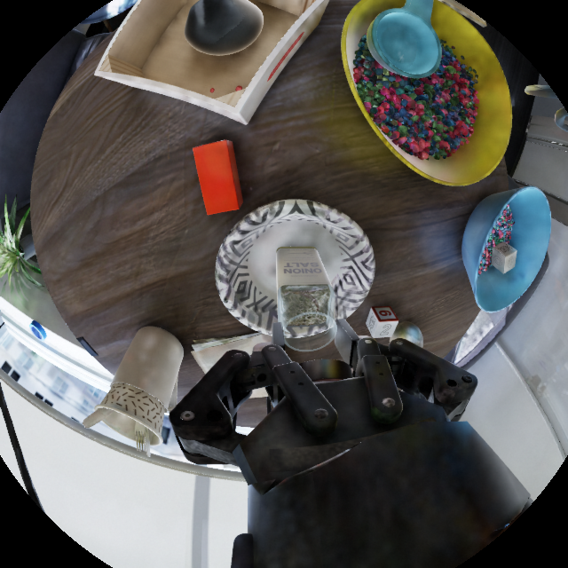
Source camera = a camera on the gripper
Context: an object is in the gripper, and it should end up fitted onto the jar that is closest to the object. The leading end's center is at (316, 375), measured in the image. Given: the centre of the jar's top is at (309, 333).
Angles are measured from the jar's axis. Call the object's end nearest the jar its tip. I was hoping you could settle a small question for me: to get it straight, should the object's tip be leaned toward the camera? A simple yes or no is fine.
No
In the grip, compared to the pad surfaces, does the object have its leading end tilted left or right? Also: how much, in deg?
Unclear from this view: probably between 9° left and 27° right. I'd look again from closer, or from another side.
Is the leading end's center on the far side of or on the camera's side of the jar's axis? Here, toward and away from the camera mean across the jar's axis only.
Far side
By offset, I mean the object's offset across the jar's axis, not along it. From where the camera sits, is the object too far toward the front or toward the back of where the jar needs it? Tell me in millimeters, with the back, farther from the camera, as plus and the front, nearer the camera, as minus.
+10.9 mm
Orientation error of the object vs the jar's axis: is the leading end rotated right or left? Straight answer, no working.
Right
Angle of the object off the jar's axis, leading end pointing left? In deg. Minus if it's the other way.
-3
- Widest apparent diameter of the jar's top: 57 px
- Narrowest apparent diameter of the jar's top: 39 px
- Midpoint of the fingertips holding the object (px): (307, 331)
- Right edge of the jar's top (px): (337, 327)
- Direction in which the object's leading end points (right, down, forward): [-0.04, -0.67, 0.74]
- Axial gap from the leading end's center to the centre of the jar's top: 27.8 mm
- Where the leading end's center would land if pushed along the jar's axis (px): (310, 343)
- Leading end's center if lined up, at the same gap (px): (315, 365)
